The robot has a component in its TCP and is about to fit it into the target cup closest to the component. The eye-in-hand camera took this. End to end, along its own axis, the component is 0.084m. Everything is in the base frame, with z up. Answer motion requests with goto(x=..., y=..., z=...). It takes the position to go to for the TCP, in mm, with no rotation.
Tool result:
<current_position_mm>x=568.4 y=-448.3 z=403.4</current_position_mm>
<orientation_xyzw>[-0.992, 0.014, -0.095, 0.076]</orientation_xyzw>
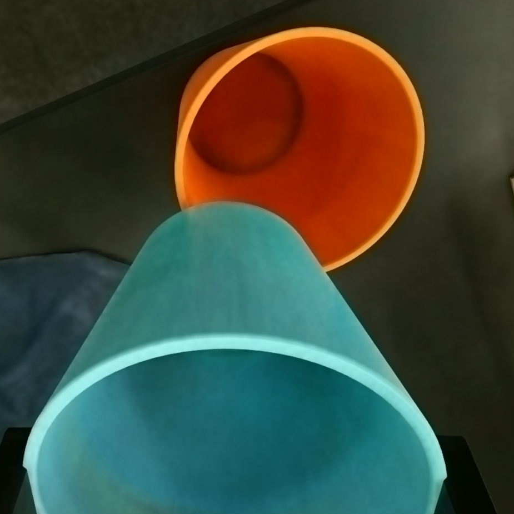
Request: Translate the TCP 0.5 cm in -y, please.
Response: goto(x=568.4, y=-453.3, z=403.4)
